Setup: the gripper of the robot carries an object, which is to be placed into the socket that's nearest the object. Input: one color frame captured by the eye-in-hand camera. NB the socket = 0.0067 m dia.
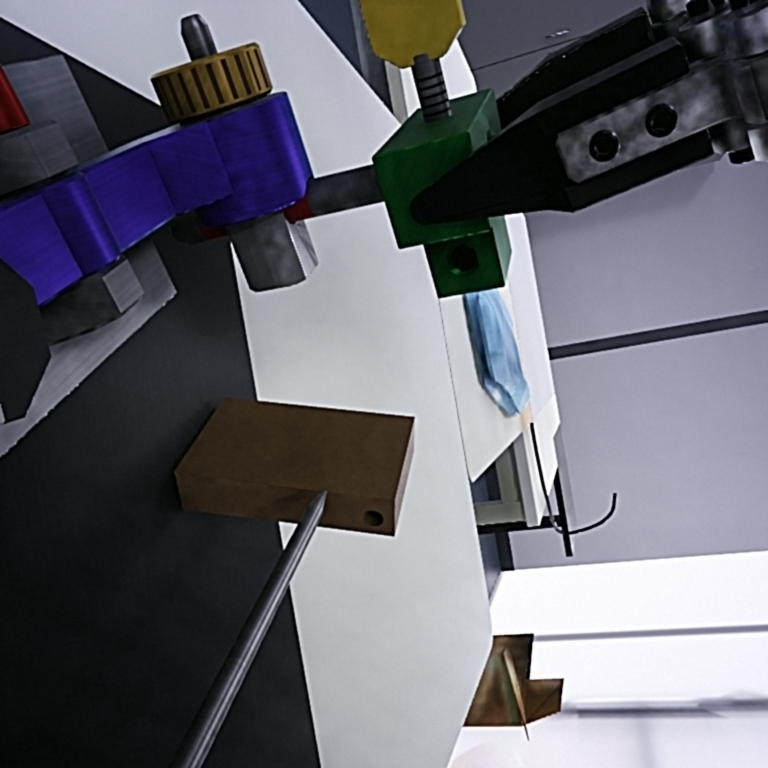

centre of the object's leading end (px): (324, 491)
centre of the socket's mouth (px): (372, 518)
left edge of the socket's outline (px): (362, 515)
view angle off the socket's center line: 45 degrees
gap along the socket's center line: 0.008 m
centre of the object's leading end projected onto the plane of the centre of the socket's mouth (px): (330, 474)
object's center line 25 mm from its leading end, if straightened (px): (301, 554)
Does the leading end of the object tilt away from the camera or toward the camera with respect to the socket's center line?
away
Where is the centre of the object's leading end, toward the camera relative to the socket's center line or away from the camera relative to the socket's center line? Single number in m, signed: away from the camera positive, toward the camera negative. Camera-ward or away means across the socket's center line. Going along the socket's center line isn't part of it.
-0.012
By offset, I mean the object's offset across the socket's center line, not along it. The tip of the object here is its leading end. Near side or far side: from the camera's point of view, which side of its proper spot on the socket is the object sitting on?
Near side
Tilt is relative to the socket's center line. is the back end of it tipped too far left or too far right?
left
